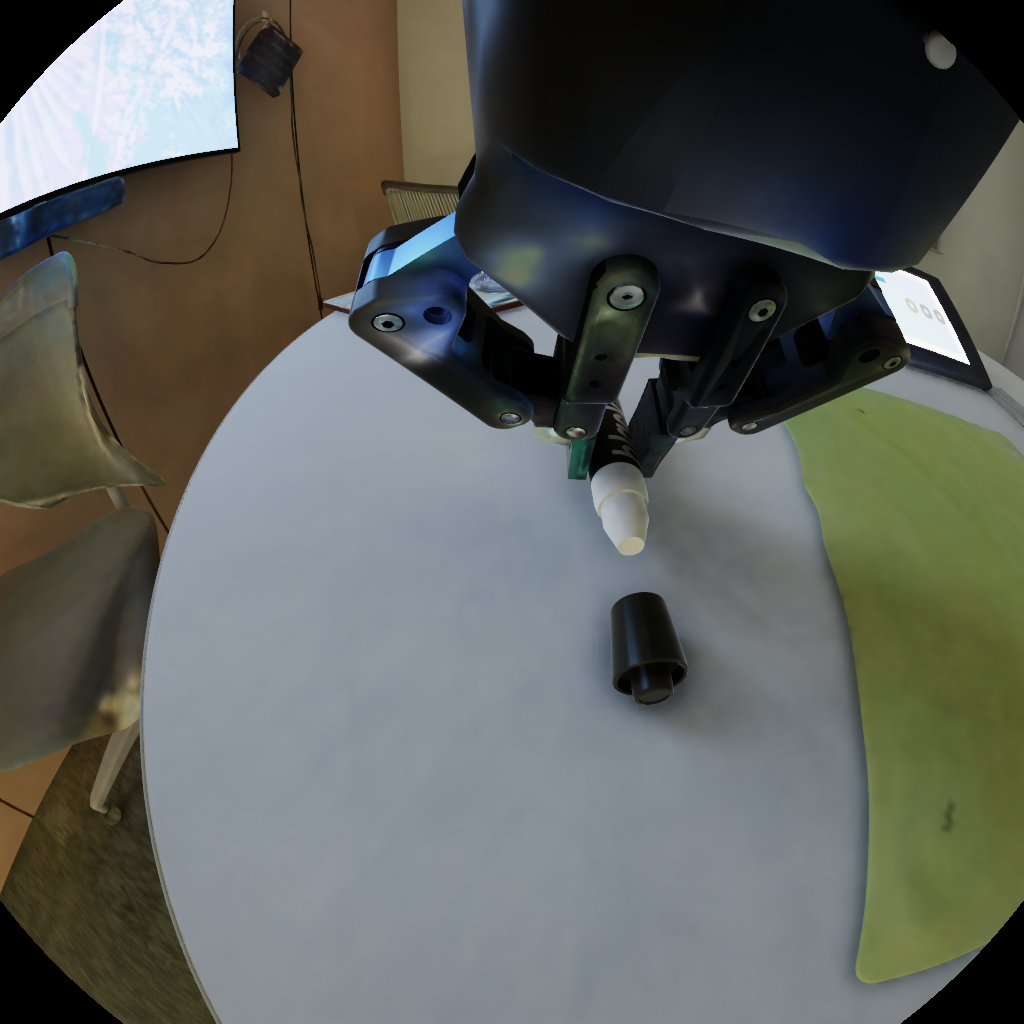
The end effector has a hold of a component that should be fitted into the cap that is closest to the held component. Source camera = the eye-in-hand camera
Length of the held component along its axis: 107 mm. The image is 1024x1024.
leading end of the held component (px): [631, 546]
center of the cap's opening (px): [638, 609]
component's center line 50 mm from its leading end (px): [608, 446]
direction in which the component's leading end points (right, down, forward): [-0.03, 0.69, -0.73]
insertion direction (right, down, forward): [-0.02, 0.66, -0.75]
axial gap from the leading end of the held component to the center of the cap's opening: 15.9 mm
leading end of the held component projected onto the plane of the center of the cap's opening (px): [640, 588]
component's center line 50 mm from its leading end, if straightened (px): [606, 451]
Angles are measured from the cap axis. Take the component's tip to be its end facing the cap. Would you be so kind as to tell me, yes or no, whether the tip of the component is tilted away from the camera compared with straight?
Yes
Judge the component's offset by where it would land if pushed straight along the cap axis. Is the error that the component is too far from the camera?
No
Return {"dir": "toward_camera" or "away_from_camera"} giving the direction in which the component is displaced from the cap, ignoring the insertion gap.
{"dir": "toward_camera"}
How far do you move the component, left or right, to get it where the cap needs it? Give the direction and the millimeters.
2.0 mm left
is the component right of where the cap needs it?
yes
